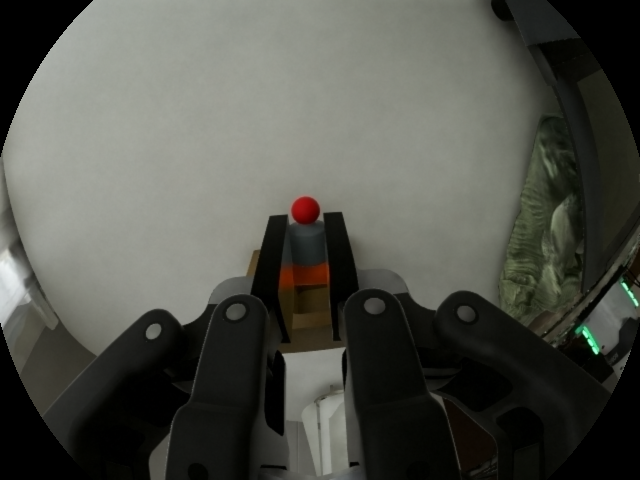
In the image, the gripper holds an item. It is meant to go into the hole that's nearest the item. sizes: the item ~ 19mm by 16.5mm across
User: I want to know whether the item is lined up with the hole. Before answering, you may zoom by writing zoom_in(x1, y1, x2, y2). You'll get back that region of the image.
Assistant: zoom_in(230, 170, 450, 390)
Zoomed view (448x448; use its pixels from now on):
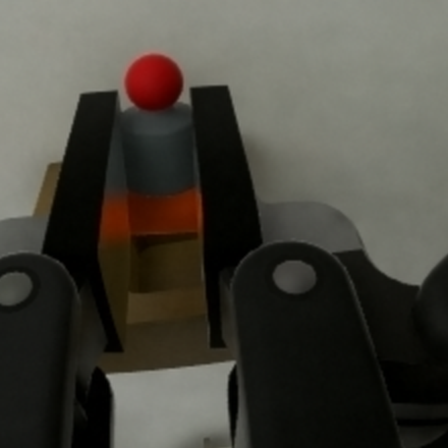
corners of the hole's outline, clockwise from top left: [127, 215], [216, 201], [227, 281], [121, 296]
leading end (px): [165, 208]
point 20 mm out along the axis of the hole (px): [152, 178]
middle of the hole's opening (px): [172, 246]
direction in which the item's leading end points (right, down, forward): [0.06, 0.88, 0.47]
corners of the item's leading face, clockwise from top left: [129, 185], [202, 181], [207, 236], [122, 240]
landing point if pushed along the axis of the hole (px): [180, 261]

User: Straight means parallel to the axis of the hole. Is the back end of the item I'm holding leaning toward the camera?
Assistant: No.

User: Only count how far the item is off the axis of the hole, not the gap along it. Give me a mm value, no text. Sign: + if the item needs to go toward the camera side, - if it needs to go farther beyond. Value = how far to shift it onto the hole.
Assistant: -5.3

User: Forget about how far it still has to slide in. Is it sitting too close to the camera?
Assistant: Yes

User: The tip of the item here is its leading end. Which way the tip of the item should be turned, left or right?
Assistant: It should be turned to the right.

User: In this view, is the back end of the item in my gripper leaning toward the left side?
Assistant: No
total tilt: 10°
